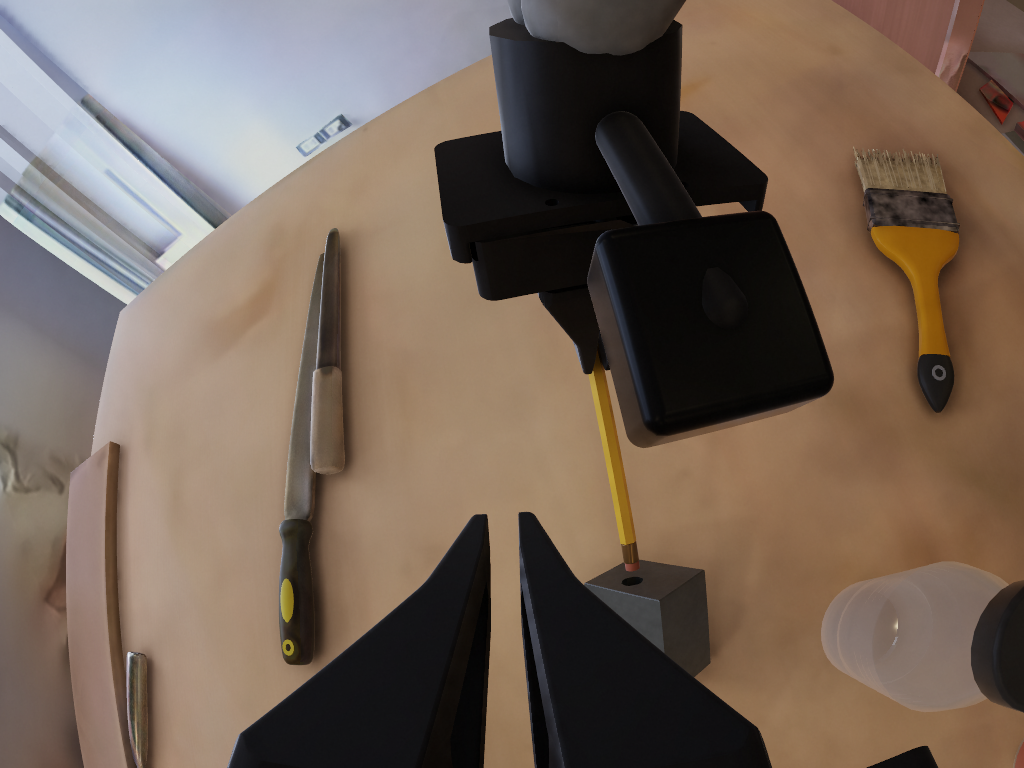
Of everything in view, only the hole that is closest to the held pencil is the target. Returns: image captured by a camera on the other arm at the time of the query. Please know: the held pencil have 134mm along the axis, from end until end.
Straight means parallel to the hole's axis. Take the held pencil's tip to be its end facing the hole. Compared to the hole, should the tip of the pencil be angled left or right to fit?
Left.
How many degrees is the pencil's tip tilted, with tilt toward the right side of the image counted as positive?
2°
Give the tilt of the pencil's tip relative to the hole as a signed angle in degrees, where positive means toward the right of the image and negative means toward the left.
+2°
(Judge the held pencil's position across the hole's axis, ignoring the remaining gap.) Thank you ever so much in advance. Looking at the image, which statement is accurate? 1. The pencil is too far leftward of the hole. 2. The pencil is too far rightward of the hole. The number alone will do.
2
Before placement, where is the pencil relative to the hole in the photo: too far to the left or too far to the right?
It's too far to the right.
